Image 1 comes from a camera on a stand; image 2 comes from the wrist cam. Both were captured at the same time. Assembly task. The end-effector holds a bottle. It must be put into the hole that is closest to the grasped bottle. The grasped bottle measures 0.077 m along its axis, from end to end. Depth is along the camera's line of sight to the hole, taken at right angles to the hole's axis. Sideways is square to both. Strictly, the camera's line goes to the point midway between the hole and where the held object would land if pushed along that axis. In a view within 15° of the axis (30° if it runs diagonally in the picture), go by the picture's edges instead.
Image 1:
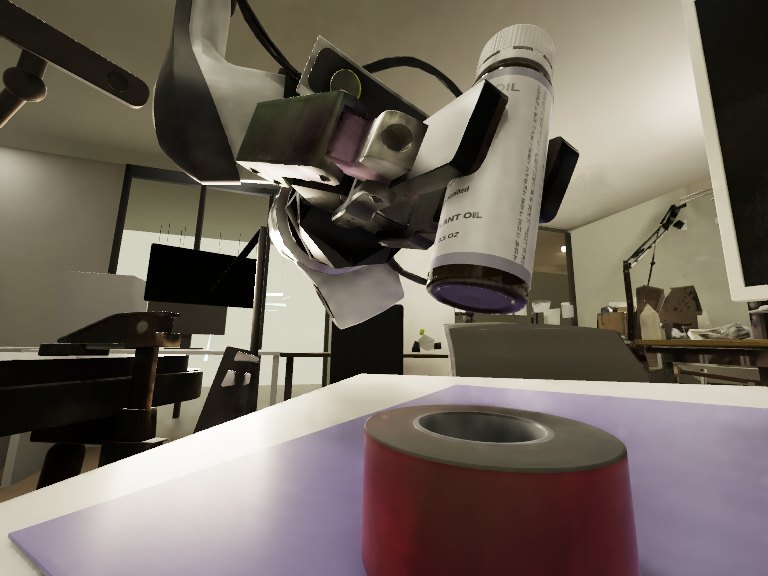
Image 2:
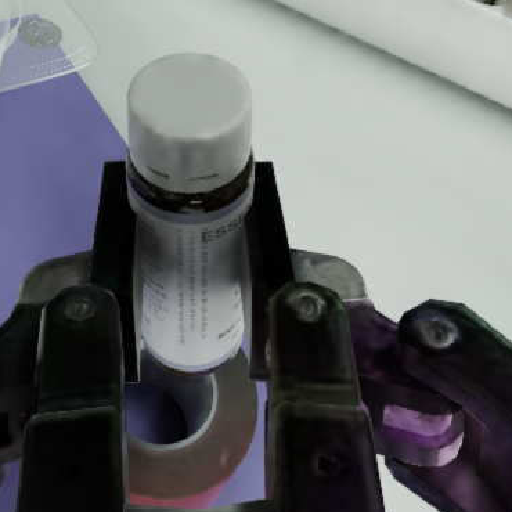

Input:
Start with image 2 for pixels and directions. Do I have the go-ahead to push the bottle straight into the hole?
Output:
Not yet. Swing the bottle's back end 13° to the right and 6° away from the viewer, pivoting on its lower end. Then guide it straight in.
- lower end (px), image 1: (473, 300)
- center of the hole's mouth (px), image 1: (478, 424)
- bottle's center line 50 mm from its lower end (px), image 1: (503, 131)
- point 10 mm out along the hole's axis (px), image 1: (476, 378)
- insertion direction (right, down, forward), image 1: [-0.01, 0.99, -0.17]
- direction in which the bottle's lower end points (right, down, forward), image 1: [-0.24, 0.93, -0.28]
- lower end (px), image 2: (192, 330)
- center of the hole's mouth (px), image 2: (161, 388)
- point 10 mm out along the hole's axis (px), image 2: (170, 369)
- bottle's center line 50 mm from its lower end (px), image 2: (190, 192)
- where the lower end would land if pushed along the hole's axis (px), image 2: (164, 386)
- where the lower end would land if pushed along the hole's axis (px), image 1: (477, 425)
